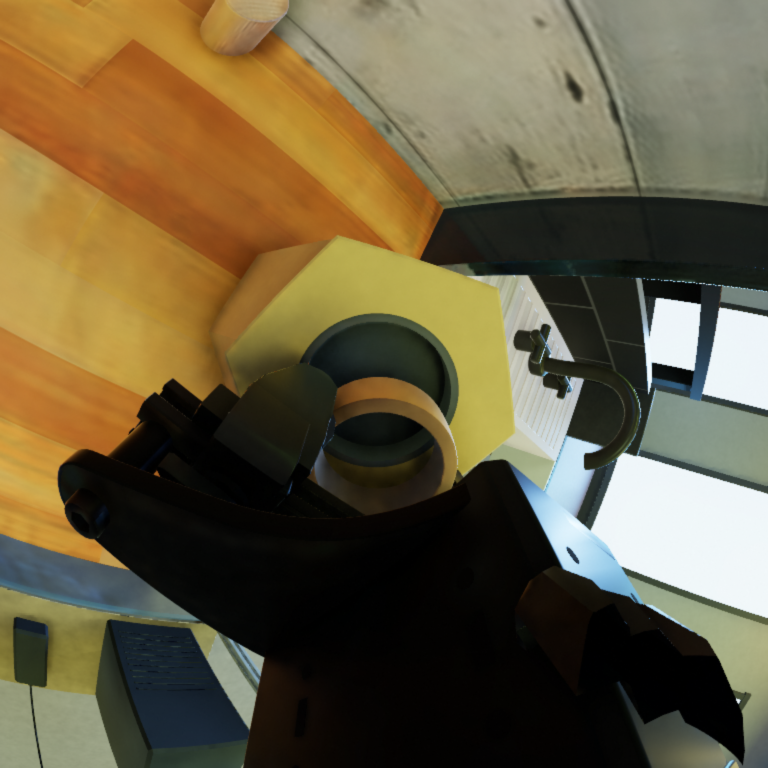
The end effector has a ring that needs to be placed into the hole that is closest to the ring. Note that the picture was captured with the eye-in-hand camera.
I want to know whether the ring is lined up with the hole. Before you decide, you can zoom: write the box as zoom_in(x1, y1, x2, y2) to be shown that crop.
zoom_in(180, 210, 490, 520)
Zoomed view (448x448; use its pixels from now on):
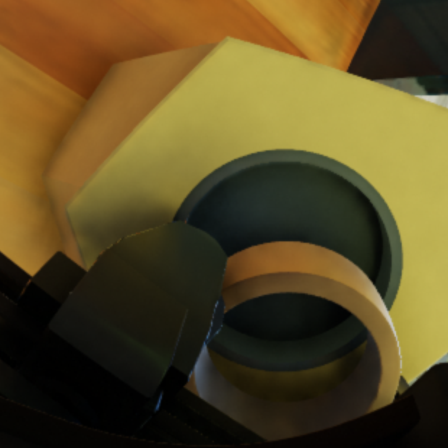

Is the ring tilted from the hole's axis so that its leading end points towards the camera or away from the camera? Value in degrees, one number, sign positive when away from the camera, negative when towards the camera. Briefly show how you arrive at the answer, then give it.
Leading end at [286, 335]
10 mm back along its center line: [287, 362]
If it were straight, that would be at [287, 362]
The difference has a component of 0.2 px away from the camera
At about 4.65 px/mm, that's 0.2 / 4.65 = 0.0 mm
Its tail end leans asin(0.0 / 10) = 0° that way
=> 0

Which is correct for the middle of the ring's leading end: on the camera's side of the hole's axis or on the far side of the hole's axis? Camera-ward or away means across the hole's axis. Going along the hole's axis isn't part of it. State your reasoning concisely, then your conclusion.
Leading end at [286, 335], hole at [284, 269]
Gap along the axis ≈ 2.1 mm
Pushed straight in, it lands at [286, 330]
Its miss has a component of 61.4 px away from the camera
Scale that way ≈ 4.6 px/mm
Offset = 61.4 / 4.6 = 13.3 mm
=> far side
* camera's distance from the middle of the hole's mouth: 10.5 cm
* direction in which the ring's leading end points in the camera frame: [-0.03, -0.35, 0.94]
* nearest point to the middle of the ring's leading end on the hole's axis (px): [284, 273]
